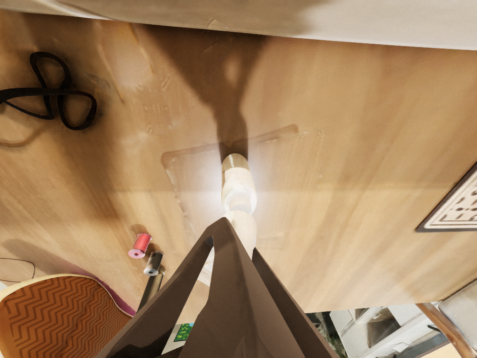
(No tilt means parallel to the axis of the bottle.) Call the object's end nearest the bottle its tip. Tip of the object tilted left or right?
Right
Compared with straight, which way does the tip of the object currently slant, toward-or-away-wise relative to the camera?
Away from the camera
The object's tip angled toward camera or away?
away
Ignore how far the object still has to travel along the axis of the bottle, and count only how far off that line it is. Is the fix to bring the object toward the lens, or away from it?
Toward the lens, 1.5 mm.
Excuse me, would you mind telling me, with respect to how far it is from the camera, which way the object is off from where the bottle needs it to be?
Too far from the camera
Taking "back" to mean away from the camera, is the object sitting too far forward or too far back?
too far back
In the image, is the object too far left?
Yes
